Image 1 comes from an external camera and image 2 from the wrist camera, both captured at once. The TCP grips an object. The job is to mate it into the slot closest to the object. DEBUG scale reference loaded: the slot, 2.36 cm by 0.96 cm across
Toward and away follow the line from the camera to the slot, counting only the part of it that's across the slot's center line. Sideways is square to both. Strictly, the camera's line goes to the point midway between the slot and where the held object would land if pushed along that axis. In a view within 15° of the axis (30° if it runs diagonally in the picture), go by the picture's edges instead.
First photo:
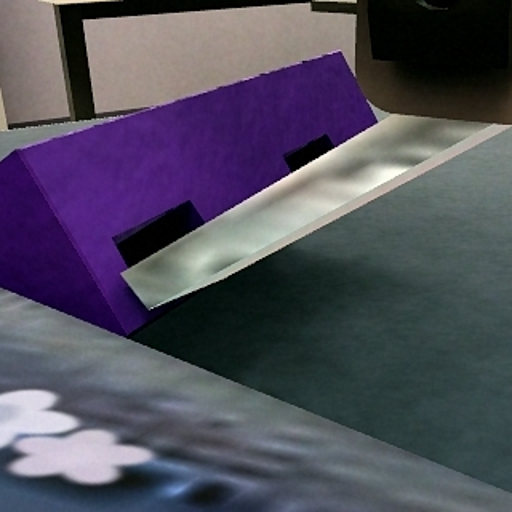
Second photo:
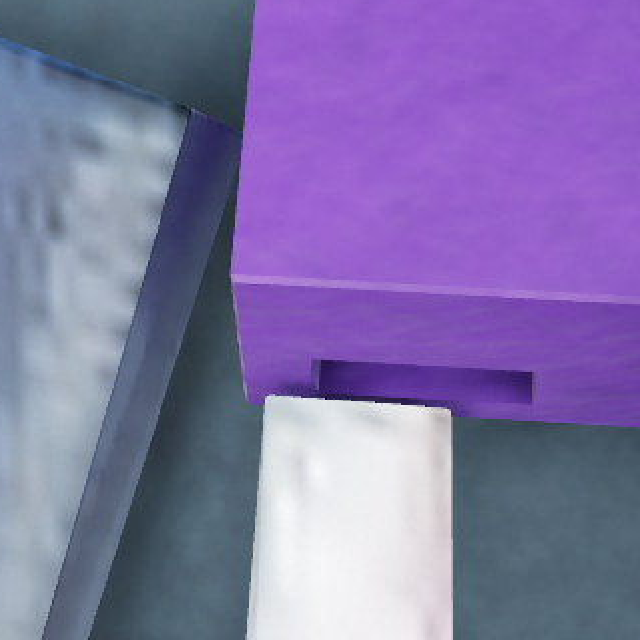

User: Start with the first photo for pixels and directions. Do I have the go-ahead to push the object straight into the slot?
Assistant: Not yet. Twist the object 7.1° counterclockwise, as seen from its rear end. Shift the object 5.7 mm up in the image and 6.7 mm away from the camera. Then guide it straight in.
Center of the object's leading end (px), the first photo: (168, 279)
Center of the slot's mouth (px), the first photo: (167, 241)
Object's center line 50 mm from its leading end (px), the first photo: (415, 141)
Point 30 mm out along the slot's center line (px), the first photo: (296, 166)
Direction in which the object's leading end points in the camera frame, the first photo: [-0.74, 0.34, 0.58]
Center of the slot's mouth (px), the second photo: (423, 382)
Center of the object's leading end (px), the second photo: (357, 412)
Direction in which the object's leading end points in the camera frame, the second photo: [0.07, -0.87, 0.48]
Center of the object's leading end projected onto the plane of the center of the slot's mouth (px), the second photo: (357, 397)
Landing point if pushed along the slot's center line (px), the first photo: (161, 283)
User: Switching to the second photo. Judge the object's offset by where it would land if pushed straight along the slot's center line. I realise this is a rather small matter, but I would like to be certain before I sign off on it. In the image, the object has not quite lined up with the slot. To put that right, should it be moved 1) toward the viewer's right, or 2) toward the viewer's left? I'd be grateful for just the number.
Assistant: 1
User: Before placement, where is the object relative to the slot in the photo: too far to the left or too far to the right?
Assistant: It's too far to the left.
